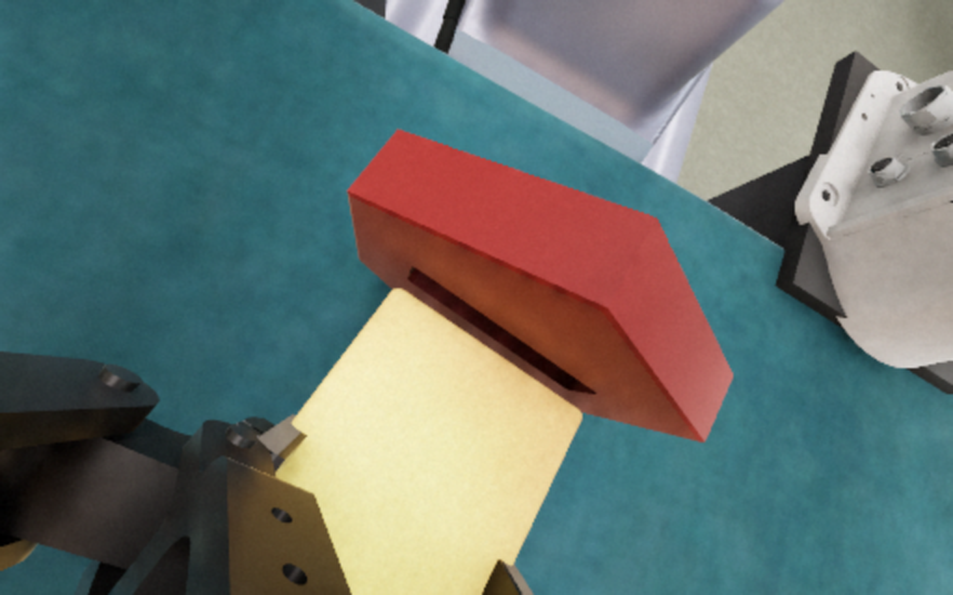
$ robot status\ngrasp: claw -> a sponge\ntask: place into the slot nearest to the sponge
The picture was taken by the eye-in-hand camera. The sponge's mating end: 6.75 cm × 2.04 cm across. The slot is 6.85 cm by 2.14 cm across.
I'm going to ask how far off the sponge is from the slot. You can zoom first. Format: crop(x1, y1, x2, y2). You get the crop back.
crop(220, 110, 680, 570)
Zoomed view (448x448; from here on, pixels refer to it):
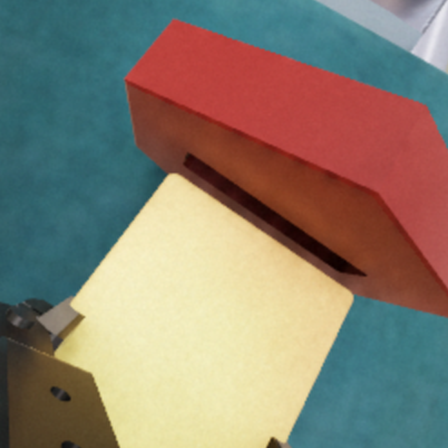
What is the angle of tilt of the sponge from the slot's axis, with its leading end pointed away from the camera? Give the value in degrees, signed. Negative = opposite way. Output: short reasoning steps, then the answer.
If it were straight, the sponge would be seen about 81° from end-on
It's seen about 74° from end-on
Its rear end leans 81 - 74 = 7° towards the camera, so its leading end points away from the camera
=> 7
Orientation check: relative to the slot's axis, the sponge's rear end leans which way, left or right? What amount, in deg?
right, 2 degrees
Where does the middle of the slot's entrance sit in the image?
[271, 218]
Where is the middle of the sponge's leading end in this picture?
[257, 237]
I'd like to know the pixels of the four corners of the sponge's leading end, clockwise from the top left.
[173, 168], [357, 294], [326, 293], [165, 185]
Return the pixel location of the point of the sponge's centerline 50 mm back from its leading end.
[167, 391]
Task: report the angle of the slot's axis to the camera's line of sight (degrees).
78 degrees
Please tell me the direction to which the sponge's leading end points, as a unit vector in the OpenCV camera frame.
[0.49, -0.78, 0.38]
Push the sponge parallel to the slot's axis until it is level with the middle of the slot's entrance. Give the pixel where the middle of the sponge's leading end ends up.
[270, 216]
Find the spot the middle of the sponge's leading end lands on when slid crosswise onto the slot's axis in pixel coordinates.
[258, 239]
